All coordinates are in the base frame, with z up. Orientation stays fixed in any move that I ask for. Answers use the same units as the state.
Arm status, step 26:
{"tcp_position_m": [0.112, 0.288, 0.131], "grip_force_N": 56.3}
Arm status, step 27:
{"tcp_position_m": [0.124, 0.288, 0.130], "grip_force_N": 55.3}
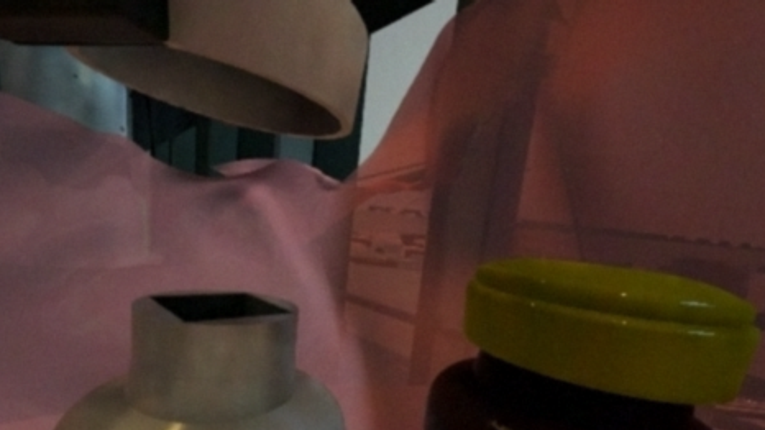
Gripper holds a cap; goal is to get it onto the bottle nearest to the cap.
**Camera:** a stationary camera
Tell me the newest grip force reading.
55.3 N
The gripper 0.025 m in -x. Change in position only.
[-0.025, 0.000, 0.000]
